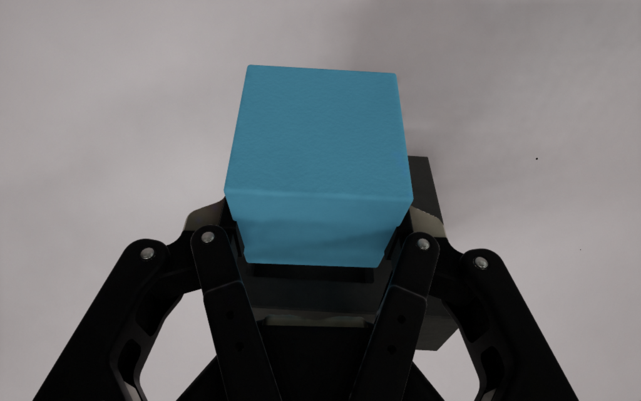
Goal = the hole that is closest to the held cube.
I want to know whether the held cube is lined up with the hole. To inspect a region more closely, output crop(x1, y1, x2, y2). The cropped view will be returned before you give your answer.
crop(100, 20, 480, 400)
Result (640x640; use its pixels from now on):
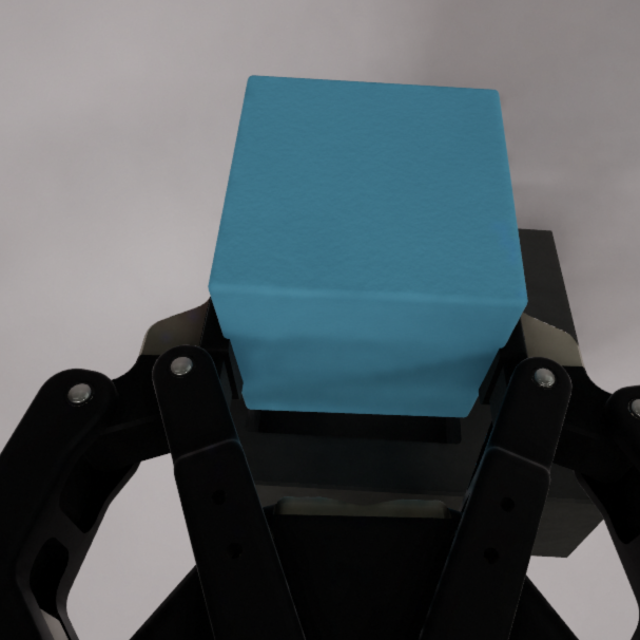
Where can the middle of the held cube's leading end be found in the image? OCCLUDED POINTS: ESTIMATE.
(360, 317)
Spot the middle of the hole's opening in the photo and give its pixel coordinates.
(358, 348)
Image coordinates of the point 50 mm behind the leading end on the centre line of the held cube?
(369, 205)
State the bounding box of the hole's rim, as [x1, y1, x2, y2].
[243, 270, 461, 444]
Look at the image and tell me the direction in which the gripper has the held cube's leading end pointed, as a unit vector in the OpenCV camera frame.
[-0.06, 0.52, 0.85]
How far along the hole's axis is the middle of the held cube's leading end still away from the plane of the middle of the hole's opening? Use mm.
20 mm
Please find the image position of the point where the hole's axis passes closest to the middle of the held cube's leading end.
(361, 308)
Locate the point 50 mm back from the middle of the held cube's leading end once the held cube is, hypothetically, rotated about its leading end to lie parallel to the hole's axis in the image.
(370, 182)
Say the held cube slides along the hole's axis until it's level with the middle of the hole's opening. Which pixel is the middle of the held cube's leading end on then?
(357, 357)
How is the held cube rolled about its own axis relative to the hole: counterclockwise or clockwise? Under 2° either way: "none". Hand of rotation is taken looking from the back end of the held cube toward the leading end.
none
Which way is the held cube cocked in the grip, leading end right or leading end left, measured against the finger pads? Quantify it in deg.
0°
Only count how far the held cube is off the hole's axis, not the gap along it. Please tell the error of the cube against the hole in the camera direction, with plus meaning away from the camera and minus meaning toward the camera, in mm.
-4 mm
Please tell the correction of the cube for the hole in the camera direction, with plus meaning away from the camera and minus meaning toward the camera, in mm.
+4 mm
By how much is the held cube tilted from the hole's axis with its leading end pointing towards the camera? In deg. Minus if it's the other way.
-9
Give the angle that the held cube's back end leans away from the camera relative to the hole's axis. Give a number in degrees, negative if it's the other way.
-9
